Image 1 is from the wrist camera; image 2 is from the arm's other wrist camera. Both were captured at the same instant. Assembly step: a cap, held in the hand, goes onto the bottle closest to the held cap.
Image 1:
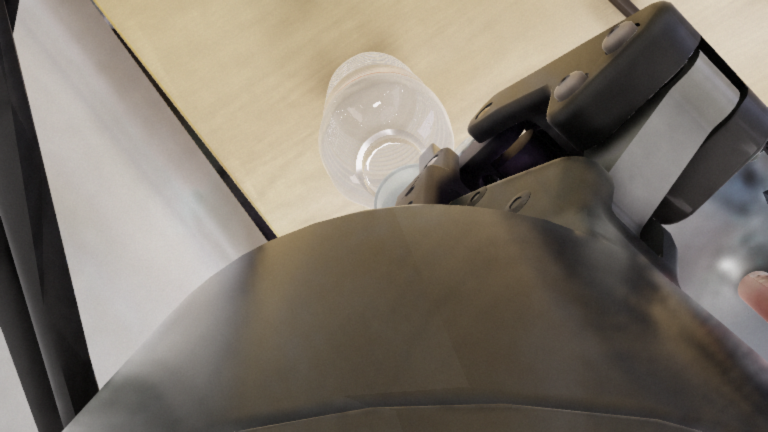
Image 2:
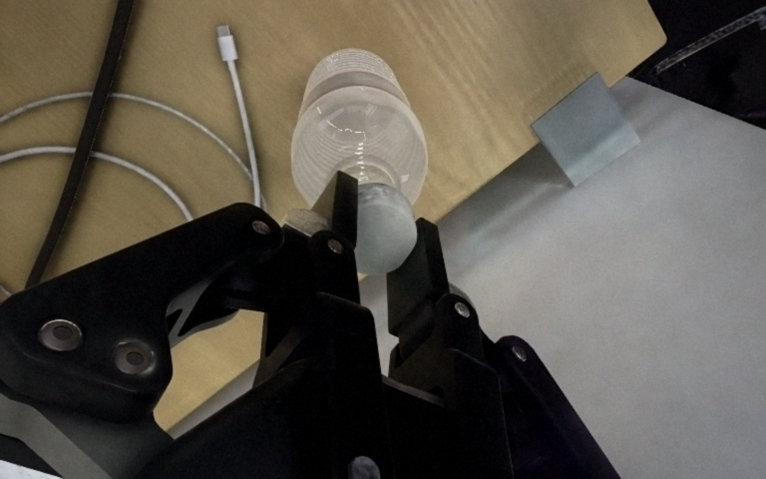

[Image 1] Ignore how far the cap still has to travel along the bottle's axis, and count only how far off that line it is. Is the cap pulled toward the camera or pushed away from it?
pushed
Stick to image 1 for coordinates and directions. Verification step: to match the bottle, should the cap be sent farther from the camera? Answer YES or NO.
NO
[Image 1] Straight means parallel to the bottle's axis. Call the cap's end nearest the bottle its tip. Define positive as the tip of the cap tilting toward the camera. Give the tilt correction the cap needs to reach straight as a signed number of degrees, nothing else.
-3.3
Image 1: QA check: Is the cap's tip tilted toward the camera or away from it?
The tip is tilted 3.3° toward the camera.
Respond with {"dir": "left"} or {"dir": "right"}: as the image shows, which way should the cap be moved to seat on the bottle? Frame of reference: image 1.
{"dir": "left"}
